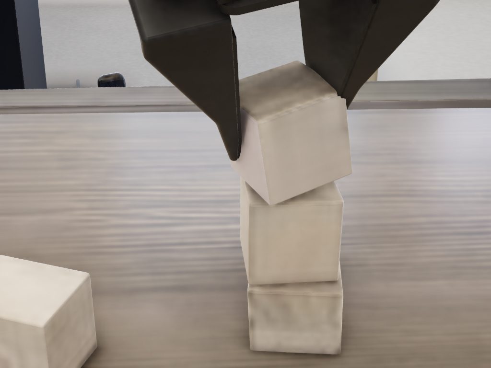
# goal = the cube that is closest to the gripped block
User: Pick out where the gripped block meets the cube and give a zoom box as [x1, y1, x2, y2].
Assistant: [210, 60, 400, 250]
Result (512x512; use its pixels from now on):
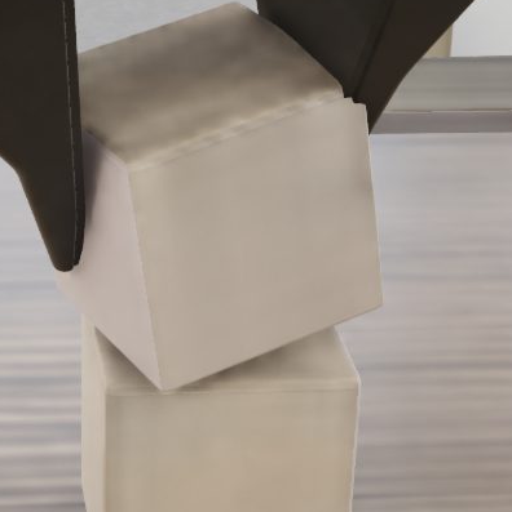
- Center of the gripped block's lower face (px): (217, 296)
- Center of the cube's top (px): (216, 324)
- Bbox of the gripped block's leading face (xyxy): [53, 209, 391, 395]
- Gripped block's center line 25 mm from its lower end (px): (191, 105)
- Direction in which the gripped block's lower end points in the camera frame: [0.14, 0.84, 0.52]
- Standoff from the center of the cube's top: 4 mm
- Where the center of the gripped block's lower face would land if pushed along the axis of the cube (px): (216, 326)
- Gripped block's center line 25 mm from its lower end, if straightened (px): (225, 96)

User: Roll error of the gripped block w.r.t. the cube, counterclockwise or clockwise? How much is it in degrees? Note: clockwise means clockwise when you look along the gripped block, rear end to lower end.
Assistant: Counterclockwise, 20 deg

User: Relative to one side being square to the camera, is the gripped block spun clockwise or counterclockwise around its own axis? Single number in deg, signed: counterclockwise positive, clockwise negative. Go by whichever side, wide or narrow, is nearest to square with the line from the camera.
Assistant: 24

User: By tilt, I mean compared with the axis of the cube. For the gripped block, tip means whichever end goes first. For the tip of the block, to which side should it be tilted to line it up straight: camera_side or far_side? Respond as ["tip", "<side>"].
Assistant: ["tip", "camera_side"]

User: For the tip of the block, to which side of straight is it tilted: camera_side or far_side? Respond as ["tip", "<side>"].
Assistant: ["tip", "far_side"]

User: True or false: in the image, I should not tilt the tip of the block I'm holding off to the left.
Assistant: False

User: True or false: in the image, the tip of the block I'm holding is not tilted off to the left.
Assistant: True

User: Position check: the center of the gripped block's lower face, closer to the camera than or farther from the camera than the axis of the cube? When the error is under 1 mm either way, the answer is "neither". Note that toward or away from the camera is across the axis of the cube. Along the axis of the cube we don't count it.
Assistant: neither
